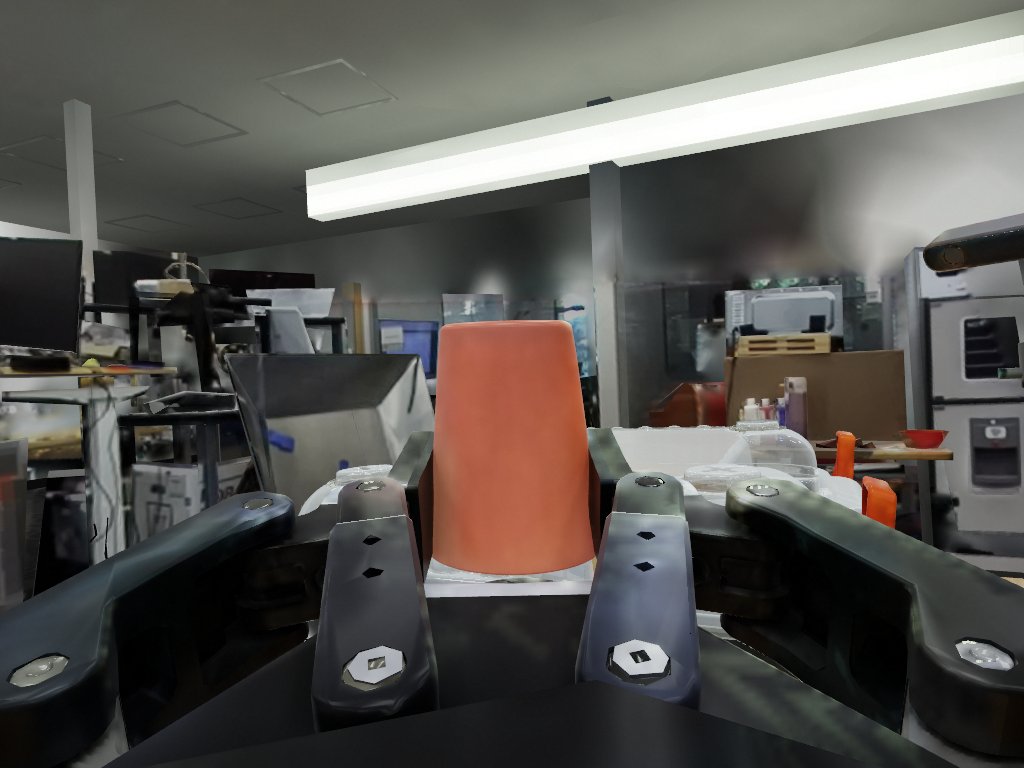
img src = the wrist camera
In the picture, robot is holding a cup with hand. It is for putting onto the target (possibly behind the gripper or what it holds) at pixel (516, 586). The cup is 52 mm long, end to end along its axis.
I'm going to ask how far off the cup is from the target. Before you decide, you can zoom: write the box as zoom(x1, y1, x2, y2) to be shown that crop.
zoom(300, 290, 690, 680)
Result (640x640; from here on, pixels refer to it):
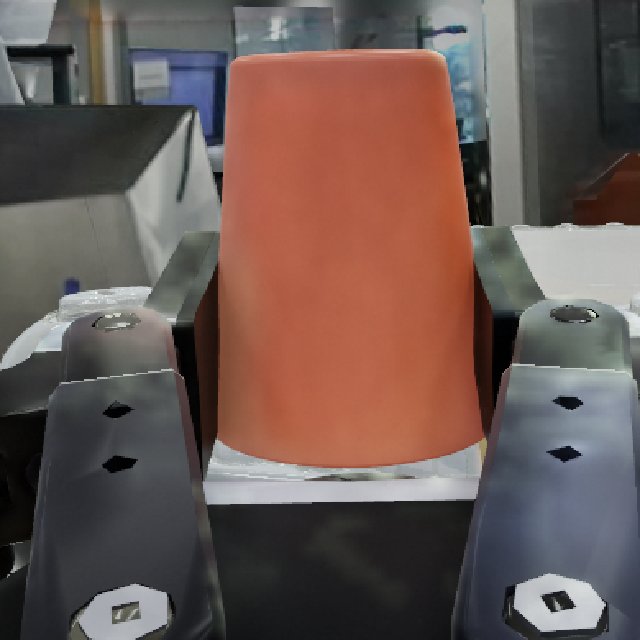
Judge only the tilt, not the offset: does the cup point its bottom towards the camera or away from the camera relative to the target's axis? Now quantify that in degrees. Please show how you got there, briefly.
If it were straight, the cup would be seen about 75° from end-on
It's seen about 72° from end-on
Its top leans 75 - 72 = 3° towards the camera, so its bottom points away from the camera
Final answer: 3° away
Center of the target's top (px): x=356, y=487
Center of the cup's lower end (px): x=352, y=421
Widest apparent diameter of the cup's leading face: 286 px
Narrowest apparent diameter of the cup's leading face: 92 px
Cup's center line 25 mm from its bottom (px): x=345, y=247
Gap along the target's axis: 10.2 mm
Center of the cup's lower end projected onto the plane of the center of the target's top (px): x=355, y=492
